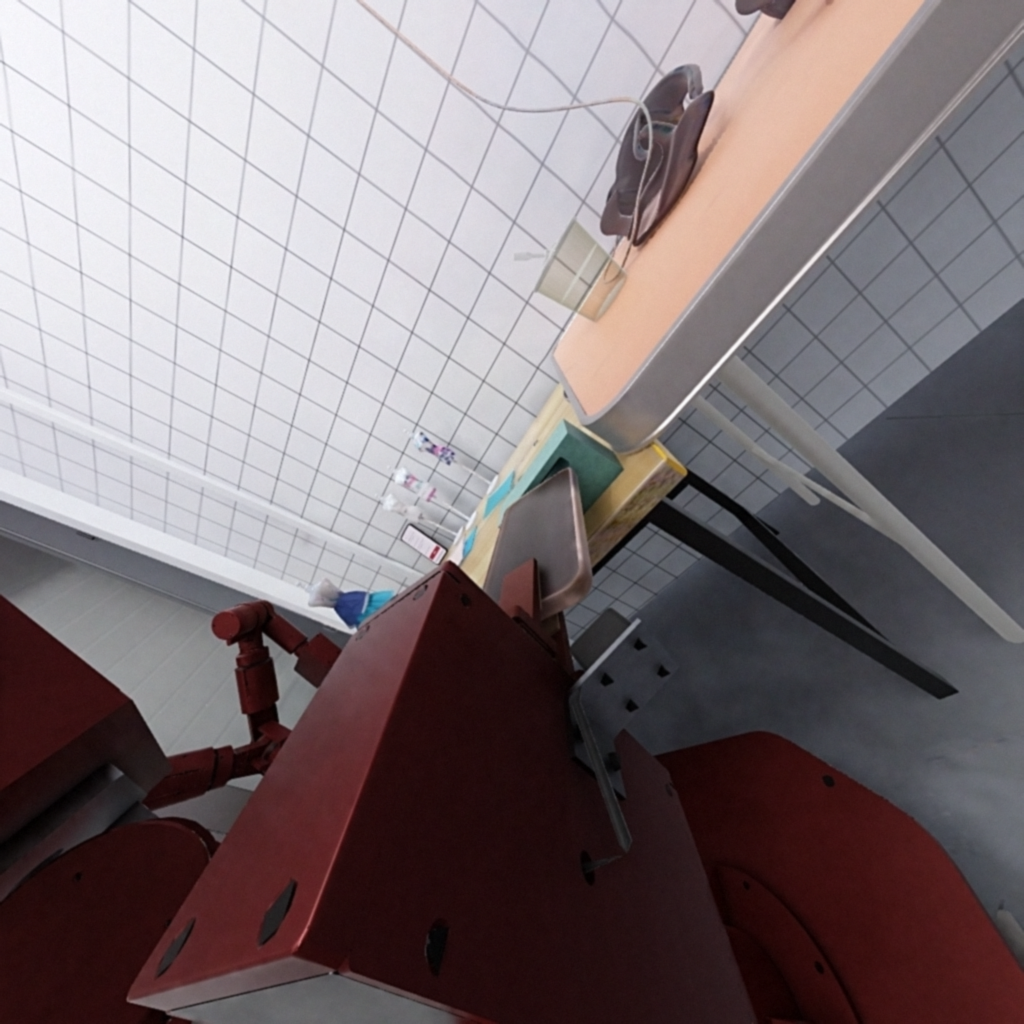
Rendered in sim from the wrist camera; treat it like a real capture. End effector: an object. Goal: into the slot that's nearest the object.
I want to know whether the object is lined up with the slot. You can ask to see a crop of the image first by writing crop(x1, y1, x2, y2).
crop(440, 410, 630, 600)
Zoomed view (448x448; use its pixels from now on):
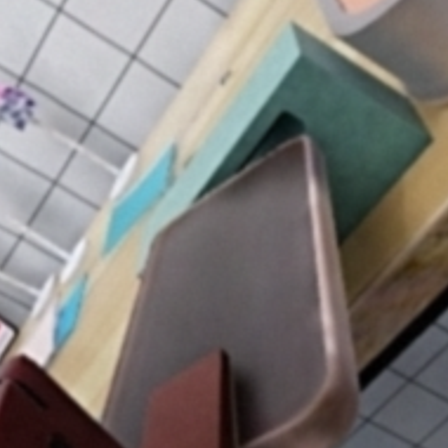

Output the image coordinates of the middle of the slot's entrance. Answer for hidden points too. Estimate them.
(237, 193)

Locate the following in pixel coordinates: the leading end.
(234, 189)

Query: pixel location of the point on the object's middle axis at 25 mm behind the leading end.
(231, 217)

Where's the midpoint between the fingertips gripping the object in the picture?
(214, 404)

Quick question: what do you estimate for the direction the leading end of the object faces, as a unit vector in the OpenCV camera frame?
[0.12, -0.48, 0.87]

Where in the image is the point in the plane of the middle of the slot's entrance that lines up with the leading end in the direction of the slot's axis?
(234, 187)

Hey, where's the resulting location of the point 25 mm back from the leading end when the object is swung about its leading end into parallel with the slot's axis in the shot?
(236, 220)

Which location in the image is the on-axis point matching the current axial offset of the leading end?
(238, 196)

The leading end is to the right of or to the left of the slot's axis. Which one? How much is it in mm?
1.2 mm left

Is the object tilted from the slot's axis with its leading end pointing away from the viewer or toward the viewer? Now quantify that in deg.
4 degrees away

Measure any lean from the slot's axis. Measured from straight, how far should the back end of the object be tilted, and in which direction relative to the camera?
4°, away from the camera

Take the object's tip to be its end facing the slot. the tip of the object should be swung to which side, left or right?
left

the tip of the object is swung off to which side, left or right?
right

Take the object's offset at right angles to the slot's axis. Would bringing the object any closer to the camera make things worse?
Yes

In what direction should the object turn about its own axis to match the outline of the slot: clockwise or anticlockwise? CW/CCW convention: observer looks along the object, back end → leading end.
anticlockwise

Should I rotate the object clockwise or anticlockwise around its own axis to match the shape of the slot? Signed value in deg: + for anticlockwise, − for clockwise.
+19
